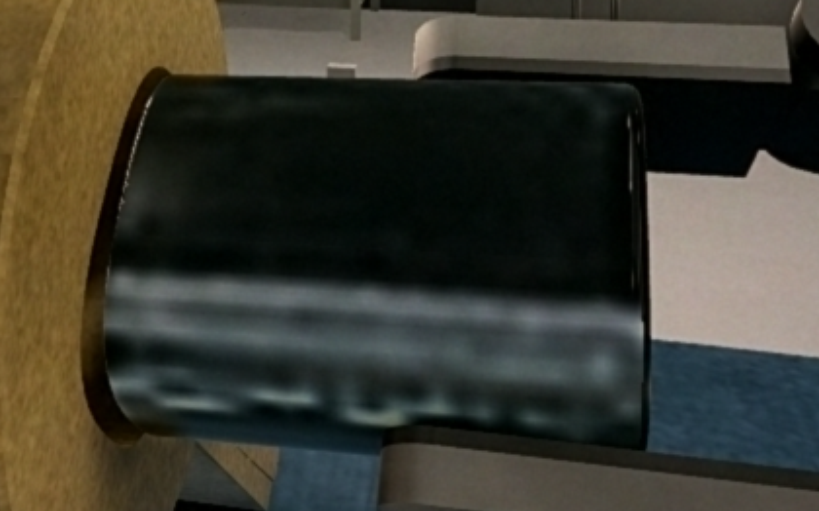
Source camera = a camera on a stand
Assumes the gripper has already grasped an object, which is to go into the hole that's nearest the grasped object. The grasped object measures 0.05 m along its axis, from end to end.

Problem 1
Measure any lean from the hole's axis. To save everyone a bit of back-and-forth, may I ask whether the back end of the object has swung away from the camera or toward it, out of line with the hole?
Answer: Toward
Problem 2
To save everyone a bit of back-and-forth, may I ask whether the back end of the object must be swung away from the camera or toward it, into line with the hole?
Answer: Away
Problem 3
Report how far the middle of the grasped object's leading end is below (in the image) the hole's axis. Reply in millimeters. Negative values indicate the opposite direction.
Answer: -0.4
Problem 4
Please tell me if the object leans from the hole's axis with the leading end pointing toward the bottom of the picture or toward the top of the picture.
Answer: Down
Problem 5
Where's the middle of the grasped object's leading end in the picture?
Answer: (166, 250)
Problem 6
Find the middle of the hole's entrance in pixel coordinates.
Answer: (148, 252)
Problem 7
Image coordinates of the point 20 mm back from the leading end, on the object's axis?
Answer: (345, 260)
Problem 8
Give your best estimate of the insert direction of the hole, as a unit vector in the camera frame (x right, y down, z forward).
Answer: [-0.97, -0.04, 0.23]
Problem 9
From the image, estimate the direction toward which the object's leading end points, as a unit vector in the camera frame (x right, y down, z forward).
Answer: [-0.97, -0.01, 0.26]
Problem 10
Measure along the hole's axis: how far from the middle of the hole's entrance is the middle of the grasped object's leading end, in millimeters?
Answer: 1.9 mm
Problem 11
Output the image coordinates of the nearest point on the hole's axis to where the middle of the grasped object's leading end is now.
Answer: (164, 254)
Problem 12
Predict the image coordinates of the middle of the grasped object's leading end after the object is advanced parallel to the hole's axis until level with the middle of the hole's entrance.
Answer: (149, 249)
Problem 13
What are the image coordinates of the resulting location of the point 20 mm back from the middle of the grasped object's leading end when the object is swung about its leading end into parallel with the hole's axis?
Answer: (346, 267)
